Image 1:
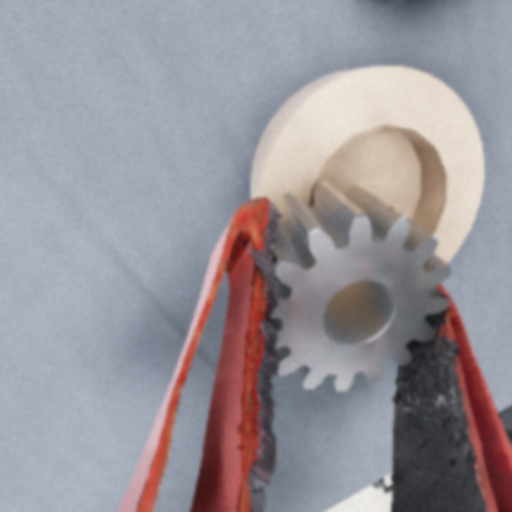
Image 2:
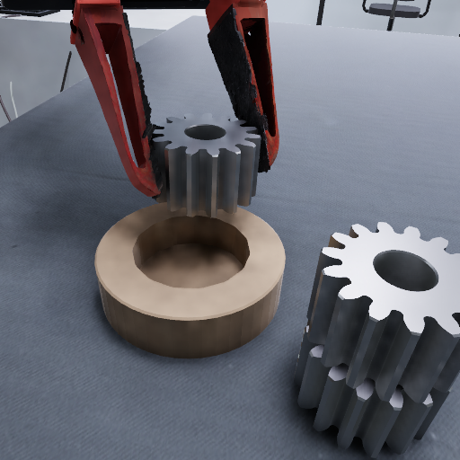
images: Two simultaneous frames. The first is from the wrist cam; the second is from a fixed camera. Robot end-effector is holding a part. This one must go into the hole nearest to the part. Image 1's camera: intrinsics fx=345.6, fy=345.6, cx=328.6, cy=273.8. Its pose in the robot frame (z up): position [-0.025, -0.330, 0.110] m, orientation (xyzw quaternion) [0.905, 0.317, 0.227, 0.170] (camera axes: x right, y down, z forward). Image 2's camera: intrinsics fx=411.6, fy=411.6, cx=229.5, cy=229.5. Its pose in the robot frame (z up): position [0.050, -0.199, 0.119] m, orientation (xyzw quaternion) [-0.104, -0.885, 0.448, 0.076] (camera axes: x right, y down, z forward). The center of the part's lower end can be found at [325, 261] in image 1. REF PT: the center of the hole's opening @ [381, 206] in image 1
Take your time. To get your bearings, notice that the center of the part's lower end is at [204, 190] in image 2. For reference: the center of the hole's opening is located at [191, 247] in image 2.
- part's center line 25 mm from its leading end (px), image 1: [359, 314]
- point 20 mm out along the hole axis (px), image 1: [416, 229]
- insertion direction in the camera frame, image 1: [-0.30, -0.45, 0.84]
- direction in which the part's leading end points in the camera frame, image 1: [-0.28, -0.46, 0.84]
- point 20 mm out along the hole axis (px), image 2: [191, 203]
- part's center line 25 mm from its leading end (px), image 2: [205, 132]
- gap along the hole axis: 12.3 mm
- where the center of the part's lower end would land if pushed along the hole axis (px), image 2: [204, 215]
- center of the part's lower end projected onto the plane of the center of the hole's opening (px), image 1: [313, 244]
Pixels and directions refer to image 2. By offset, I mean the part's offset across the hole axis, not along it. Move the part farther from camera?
No
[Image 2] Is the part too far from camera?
Yes
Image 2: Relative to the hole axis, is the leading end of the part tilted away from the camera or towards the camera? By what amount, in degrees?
towards, 1.0 deg
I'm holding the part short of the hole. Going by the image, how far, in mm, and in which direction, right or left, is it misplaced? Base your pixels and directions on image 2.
5.1 mm, right
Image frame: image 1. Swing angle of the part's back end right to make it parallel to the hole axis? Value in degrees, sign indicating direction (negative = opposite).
1.1
